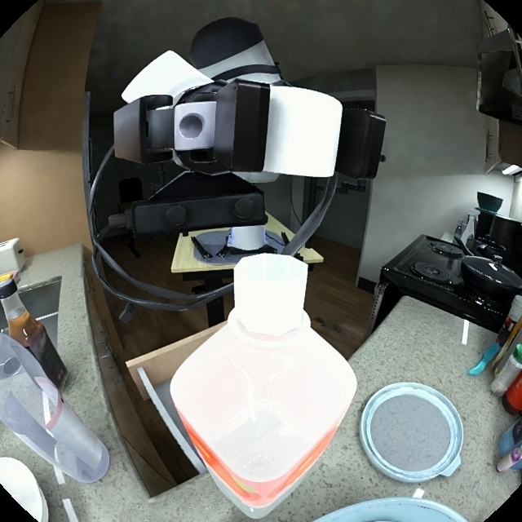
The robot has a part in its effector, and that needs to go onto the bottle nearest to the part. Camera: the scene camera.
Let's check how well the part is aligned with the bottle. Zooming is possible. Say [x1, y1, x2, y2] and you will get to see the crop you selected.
[90, 60, 400, 370]
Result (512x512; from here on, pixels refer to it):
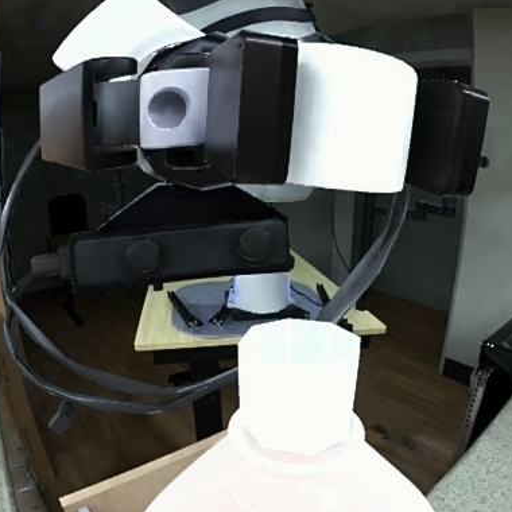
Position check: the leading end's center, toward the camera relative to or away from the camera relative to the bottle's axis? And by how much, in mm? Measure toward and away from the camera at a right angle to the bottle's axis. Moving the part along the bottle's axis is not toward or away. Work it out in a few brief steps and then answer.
Leading end at (320, 177), bottle at (301, 341)
Gap along the axis ≈ 34.2 mm
Pushed straight on, it lands at (312, 337)
Its miss has a component of 4.4 px away from the camera
Scale that way ≈ 1.85 px/mm
Offset = 4.4 / 1.85 = 2.4 mm
Final answer: Away, 2.4 mm
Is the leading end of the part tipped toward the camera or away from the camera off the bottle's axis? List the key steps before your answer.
Leading end at (320, 177)
20 mm back along its center line: (331, 78)
If it were straight, that would be at (323, 80)
The difference has a component of 3.4 px toward the camera
At about 1.25 px/mm, that's 3.4 / 1.25 = 2.7 mm
Its back end leans asin(2.7 / 20) = 8° that way, so its leading end points away from the camera
Final answer: Away
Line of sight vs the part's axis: 82 degrees
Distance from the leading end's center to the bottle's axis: 3.3 mm
